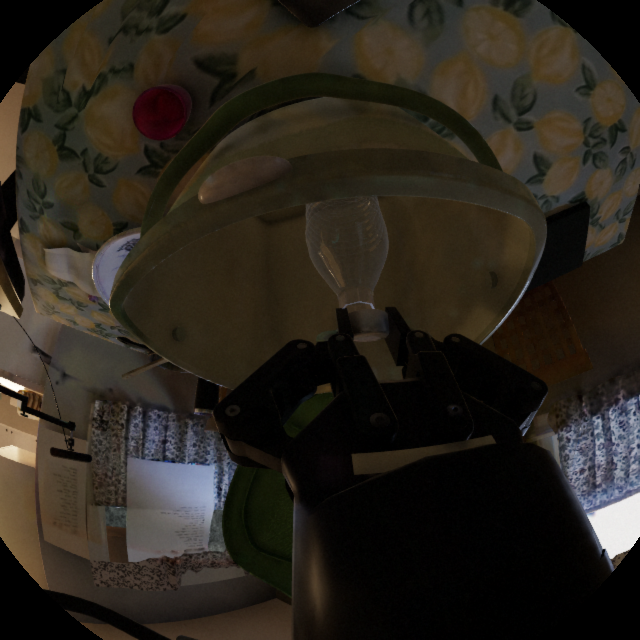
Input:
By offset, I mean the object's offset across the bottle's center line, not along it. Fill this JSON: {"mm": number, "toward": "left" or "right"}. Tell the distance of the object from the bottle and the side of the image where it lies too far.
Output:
{"mm": 5.2, "toward": "right"}
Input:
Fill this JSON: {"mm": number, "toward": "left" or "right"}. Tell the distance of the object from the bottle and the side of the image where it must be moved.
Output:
{"mm": 5.2, "toward": "left"}
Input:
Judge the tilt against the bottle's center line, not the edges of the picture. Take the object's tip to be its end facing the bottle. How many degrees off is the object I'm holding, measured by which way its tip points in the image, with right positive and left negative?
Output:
3°
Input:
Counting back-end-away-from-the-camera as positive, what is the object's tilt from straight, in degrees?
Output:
10 degrees
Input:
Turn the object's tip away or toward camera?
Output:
away
